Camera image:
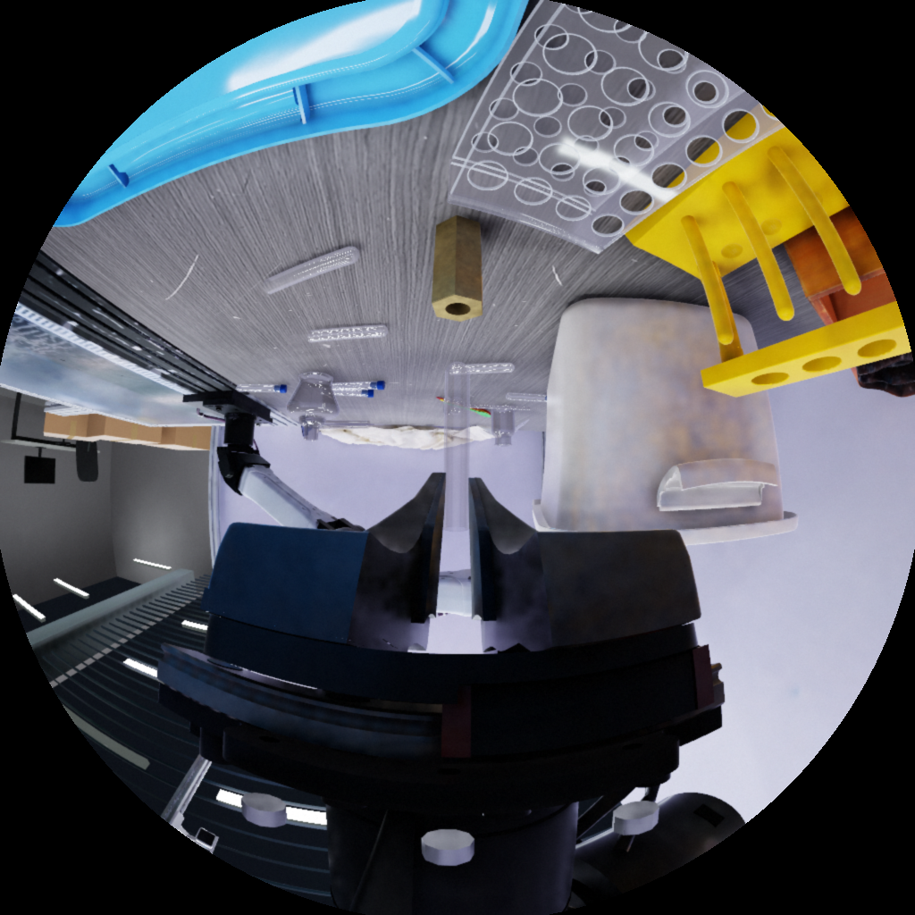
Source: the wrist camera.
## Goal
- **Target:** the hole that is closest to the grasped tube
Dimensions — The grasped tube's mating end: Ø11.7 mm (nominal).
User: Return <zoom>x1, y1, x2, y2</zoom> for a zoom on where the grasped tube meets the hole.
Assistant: <zoom>360, 260, 560, 460</zoom>
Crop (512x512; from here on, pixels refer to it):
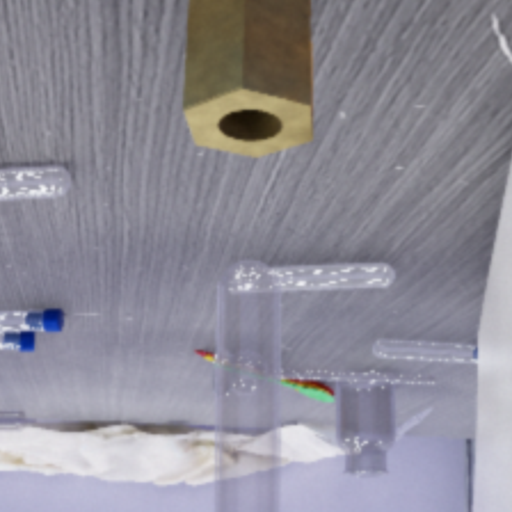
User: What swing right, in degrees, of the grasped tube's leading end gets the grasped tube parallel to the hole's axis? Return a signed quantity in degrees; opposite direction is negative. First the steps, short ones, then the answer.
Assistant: Leading end at (249, 261)
30 mm back along its center line: (247, 421)
If it were straight, that would be at (247, 420)
The difference has a component of 0.5 px right
At about 5.61 px/mm, that's 0.5 / 5.61 = 0.1 mm
Its back end leans asin(0.1 / 30) = 0° that way
Answer: 0
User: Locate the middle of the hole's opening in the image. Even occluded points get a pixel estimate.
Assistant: (250, 125)
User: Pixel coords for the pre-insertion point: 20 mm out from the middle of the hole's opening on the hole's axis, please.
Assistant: (249, 216)
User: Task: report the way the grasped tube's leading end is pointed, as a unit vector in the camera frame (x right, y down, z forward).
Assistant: [0.01, -1.00, 0.00]
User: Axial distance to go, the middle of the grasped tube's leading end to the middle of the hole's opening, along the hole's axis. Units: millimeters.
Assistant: 29.0 mm
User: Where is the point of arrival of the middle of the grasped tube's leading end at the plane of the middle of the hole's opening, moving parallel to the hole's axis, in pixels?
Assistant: (251, 126)
